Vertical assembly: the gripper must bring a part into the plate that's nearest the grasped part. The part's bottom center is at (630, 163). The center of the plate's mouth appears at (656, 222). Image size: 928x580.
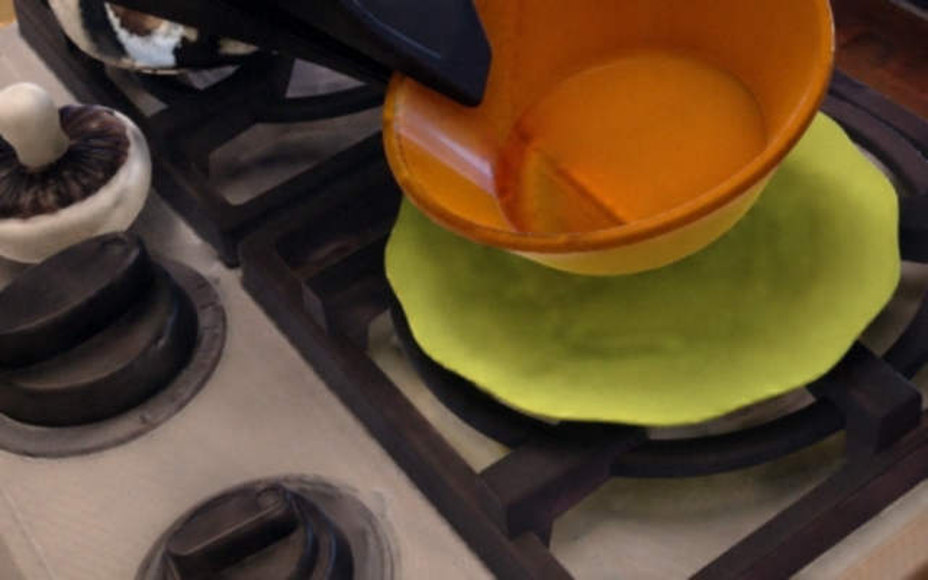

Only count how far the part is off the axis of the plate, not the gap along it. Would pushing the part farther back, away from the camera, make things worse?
Yes
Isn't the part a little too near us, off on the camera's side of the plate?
No
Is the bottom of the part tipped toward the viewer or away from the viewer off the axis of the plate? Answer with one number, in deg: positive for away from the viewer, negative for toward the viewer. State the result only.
6.2
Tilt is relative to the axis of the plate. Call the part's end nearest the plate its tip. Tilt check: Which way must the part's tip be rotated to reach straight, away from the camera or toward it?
The tip must be rotated 6.2° toward the camera.
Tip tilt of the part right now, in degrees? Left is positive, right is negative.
-8.5°
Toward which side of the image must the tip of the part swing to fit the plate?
Left
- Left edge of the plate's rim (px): (449, 241)
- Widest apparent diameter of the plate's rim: 421 px
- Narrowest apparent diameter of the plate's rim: 284 px
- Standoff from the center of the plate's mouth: 14.6 mm
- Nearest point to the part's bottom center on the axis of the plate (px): (651, 164)
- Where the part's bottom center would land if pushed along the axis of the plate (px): (635, 221)
